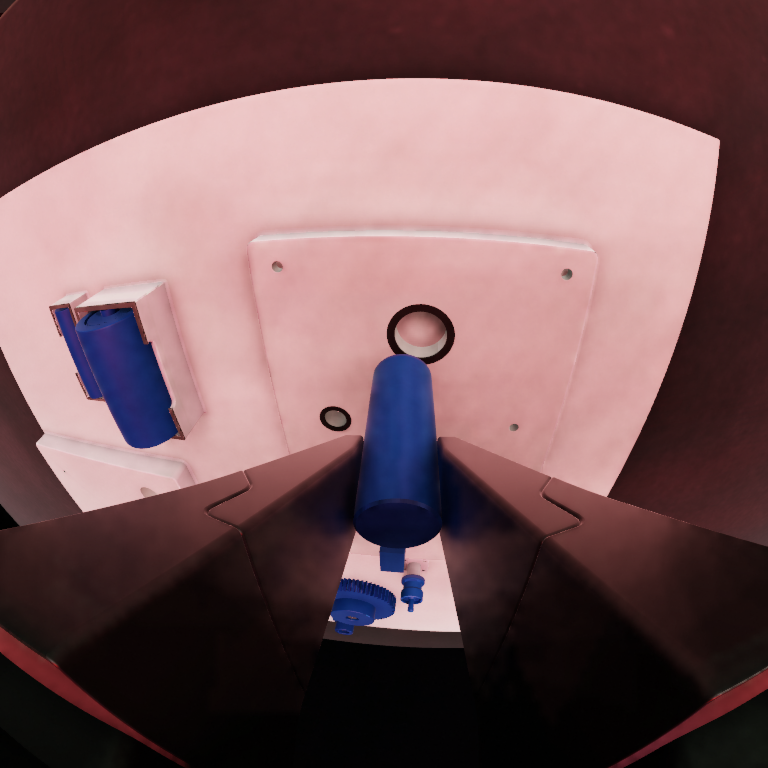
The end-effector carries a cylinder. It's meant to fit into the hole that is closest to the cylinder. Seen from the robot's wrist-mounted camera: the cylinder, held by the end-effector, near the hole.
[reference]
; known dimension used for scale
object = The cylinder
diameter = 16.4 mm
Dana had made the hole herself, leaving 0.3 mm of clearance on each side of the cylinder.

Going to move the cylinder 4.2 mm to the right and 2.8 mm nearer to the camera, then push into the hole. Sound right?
Not yet. Swing the cylinder's tail end 3 deg to the left, pivoting on its leading end. Then make that move, and slide it straight in.
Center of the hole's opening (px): [420, 335]
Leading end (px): [402, 378]
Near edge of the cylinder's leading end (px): [404, 353]
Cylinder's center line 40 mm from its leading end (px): [398, 490]
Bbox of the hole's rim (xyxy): [394, 311, 447, 358]
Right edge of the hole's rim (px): [447, 338]
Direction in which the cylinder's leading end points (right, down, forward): [0.05, -0.57, 0.82]
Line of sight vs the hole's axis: 27 deg
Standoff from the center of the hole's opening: 21.6 mm
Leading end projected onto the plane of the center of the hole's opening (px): [407, 341]
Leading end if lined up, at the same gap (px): [418, 371]
